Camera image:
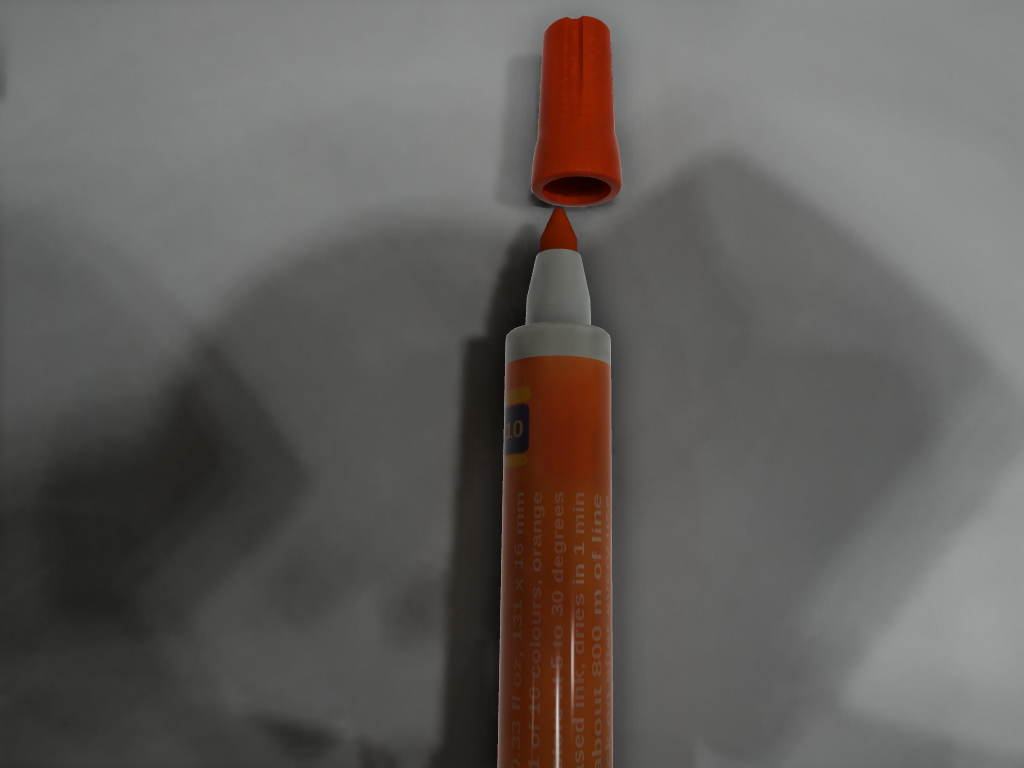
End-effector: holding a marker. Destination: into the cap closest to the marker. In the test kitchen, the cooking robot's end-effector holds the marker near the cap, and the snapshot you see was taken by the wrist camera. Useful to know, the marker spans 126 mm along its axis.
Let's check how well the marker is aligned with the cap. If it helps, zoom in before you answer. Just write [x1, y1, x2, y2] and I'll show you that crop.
[400, 120, 670, 390]
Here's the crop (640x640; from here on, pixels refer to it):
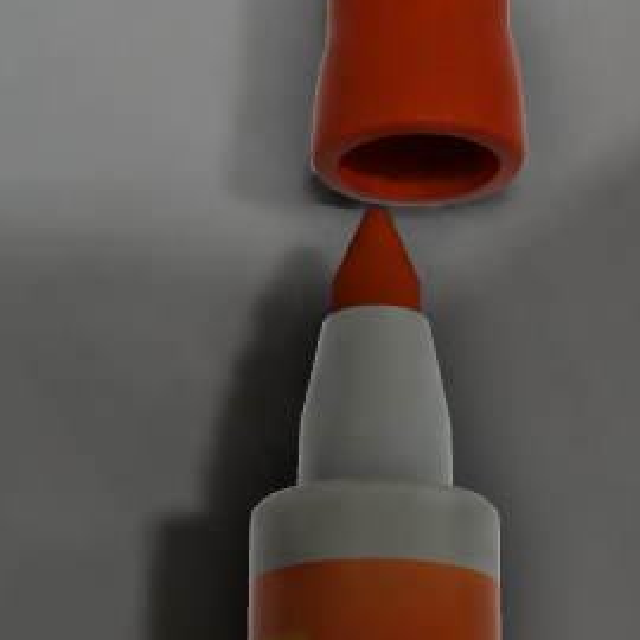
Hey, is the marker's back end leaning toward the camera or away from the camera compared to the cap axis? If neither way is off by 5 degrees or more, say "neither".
neither
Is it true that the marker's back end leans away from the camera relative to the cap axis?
no
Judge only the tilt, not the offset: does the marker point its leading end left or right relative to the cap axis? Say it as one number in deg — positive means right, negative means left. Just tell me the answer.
0
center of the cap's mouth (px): [418, 167]
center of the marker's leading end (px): [376, 207]
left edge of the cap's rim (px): [336, 168]
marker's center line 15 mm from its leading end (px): [375, 415]
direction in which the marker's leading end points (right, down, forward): [0.02, -0.98, 0.22]
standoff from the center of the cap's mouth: 2.9 mm
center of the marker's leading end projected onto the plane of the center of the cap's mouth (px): [377, 167]
